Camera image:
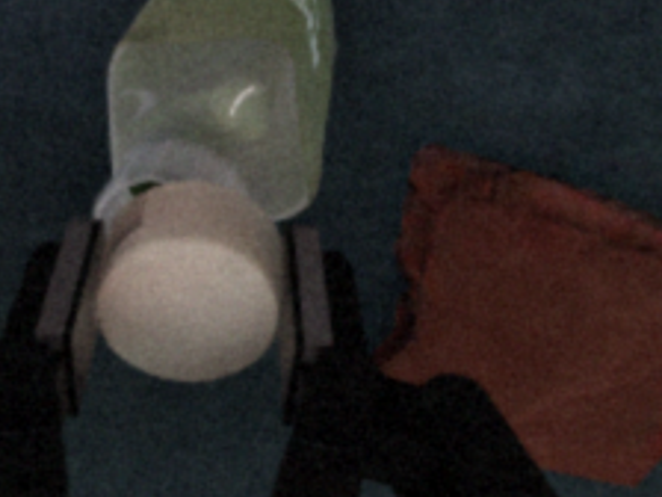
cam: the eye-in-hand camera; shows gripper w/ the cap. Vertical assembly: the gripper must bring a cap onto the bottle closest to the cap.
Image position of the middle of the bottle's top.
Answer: [162, 239]
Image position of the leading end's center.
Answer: [193, 257]
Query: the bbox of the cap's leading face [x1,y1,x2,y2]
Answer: [105, 180, 283, 325]
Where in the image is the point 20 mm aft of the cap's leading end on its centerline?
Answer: [186, 316]
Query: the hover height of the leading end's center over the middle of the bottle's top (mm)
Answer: 4 mm
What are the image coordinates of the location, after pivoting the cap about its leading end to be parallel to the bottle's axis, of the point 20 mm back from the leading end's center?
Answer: [167, 317]
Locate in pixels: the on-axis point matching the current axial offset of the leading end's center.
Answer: [157, 249]
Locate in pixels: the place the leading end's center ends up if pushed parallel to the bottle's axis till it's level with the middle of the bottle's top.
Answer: [198, 246]
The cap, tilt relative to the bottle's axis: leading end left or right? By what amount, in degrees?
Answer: left, 9°
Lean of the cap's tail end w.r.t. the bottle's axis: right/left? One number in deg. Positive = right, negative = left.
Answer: +9
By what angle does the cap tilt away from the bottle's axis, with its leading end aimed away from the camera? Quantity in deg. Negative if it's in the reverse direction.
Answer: +6
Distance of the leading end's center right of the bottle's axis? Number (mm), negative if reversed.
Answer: +8
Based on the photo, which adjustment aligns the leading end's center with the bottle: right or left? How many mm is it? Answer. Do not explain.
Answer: left, 8 mm
